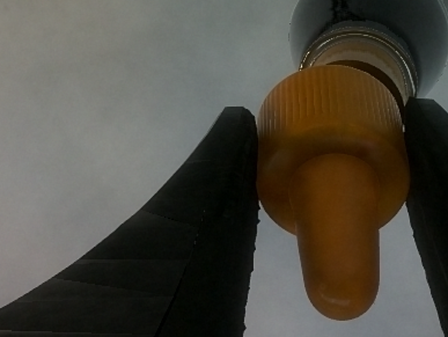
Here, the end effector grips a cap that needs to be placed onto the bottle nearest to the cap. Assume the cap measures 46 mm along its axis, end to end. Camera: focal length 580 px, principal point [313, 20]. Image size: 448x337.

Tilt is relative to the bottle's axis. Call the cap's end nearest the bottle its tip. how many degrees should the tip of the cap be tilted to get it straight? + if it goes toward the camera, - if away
-10.2°
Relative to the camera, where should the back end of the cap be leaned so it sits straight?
Toward the camera
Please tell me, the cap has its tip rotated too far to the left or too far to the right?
Too far to the left.
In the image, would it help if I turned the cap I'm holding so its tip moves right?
Yes
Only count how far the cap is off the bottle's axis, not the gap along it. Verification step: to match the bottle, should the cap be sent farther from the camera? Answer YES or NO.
NO
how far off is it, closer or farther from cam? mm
farther, 1 mm
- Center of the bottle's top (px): [349, 112]
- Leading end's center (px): [328, 125]
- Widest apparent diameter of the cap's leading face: 143 px
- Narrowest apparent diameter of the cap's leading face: 117 px
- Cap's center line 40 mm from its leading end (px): [341, 275]
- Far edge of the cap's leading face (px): [310, 179]
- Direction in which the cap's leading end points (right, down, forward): [-0.03, -0.43, 0.90]
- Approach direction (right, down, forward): [0.15, -0.21, 0.96]
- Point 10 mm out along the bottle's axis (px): [345, 129]
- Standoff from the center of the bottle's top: 8 mm
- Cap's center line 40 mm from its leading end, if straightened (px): [295, 226]
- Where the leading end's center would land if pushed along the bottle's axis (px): [332, 112]
